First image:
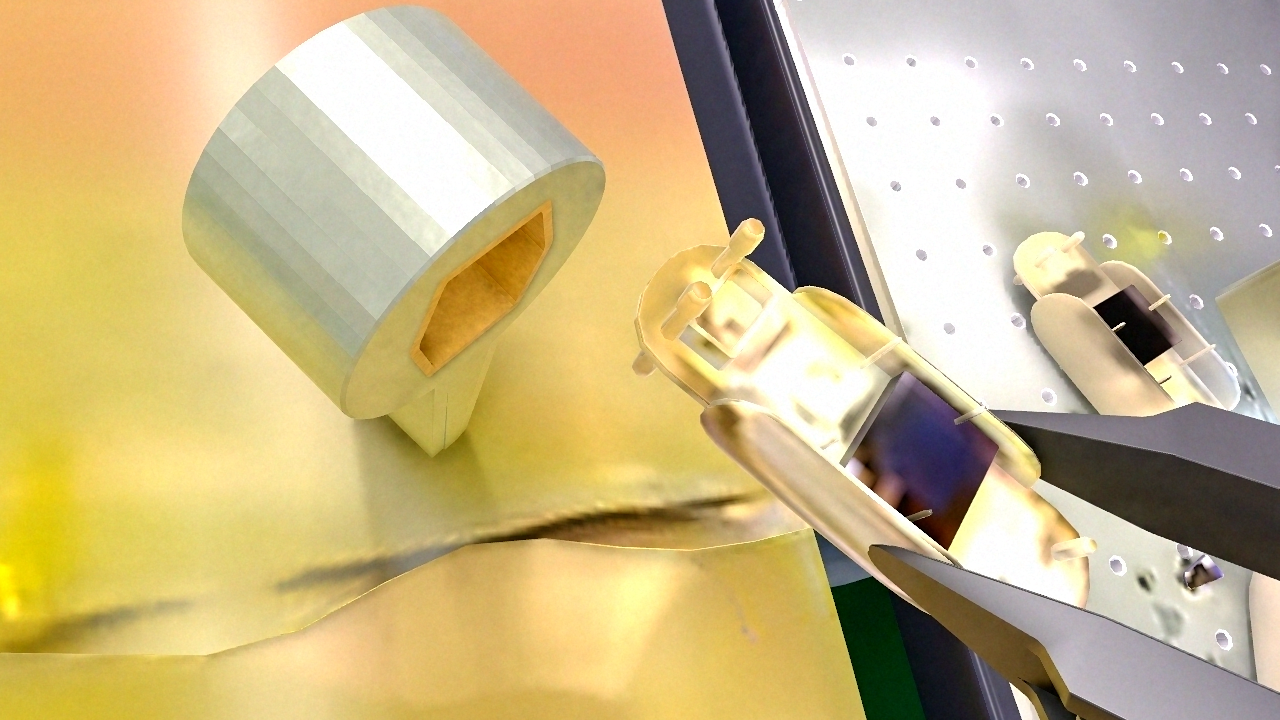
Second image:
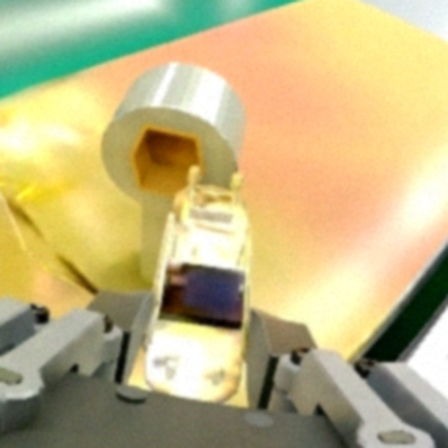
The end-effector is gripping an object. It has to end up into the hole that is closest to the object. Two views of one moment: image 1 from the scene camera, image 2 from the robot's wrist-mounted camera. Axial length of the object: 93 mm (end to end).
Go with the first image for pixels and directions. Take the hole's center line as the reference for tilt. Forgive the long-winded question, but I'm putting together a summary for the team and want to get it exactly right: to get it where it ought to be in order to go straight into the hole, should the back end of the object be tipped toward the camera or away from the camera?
Toward

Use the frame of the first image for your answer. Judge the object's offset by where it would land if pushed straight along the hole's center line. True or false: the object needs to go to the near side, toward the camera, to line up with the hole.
True

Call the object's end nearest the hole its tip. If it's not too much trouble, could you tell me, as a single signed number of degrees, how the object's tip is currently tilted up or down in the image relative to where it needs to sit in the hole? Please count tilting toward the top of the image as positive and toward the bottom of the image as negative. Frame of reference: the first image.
-5°

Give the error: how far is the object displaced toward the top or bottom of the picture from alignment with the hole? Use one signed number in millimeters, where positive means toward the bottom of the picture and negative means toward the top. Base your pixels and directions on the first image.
-23.3 mm

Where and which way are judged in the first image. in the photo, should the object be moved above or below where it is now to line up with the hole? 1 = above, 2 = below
2

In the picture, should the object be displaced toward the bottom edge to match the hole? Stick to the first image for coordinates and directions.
Yes
